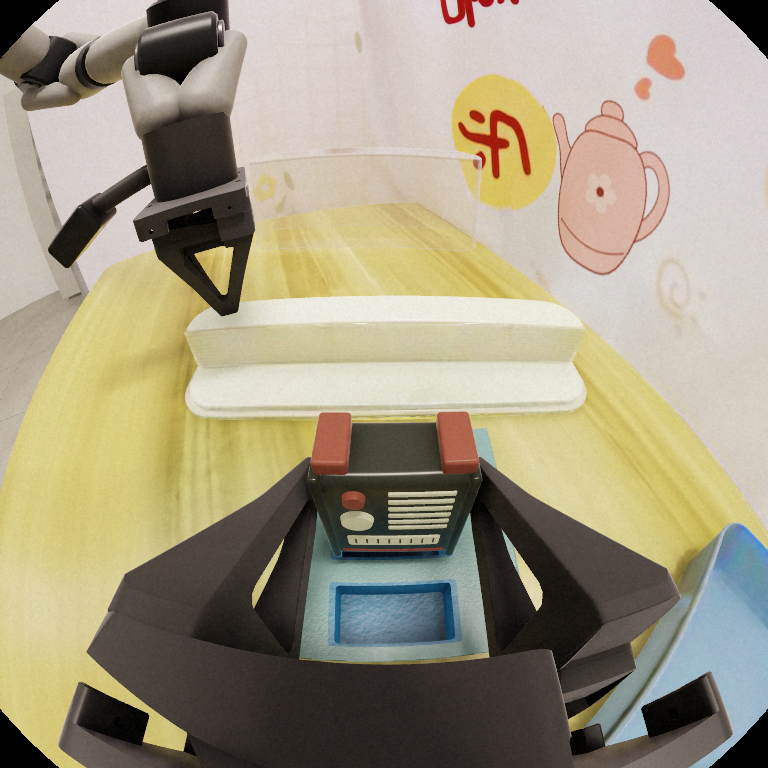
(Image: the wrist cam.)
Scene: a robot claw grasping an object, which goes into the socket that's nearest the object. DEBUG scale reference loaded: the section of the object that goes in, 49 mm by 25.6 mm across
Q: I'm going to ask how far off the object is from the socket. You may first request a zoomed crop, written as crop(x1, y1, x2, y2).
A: crop(250, 380, 510, 640)
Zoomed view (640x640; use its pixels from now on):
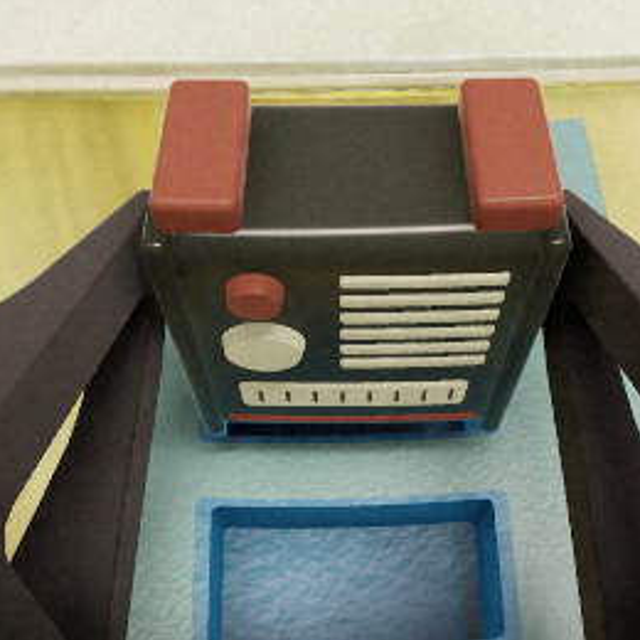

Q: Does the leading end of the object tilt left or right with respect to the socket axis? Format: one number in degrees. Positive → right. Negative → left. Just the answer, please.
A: +1

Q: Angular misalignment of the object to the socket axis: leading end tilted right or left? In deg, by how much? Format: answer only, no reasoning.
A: right, 1°

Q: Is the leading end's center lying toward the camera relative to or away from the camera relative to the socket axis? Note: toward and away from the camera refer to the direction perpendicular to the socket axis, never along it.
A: toward

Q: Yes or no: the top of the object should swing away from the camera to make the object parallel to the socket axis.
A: no

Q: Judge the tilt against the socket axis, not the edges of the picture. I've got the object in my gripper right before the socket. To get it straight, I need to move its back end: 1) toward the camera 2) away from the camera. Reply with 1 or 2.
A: 1

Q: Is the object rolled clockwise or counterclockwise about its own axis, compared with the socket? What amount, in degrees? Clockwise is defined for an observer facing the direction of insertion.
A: clockwise, 1°

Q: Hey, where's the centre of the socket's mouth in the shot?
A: (348, 370)

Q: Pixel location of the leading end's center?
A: (351, 373)

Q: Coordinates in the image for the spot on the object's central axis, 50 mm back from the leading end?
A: (355, 208)

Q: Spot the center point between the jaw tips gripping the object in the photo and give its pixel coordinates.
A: (354, 226)

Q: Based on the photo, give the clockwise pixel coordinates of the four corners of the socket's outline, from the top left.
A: (219, 309), (471, 304), (485, 428), (213, 435)

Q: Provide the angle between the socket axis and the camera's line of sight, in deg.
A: 21°

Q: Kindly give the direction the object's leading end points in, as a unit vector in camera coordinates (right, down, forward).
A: [0.01, 0.76, 0.65]

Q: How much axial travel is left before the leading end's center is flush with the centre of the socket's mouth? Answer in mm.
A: 12.1 mm

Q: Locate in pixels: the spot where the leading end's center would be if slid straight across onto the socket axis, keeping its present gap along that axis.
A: (350, 346)

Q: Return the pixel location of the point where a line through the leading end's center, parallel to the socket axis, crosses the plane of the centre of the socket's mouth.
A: (350, 396)

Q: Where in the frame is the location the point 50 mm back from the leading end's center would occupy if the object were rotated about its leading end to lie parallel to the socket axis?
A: (363, 231)
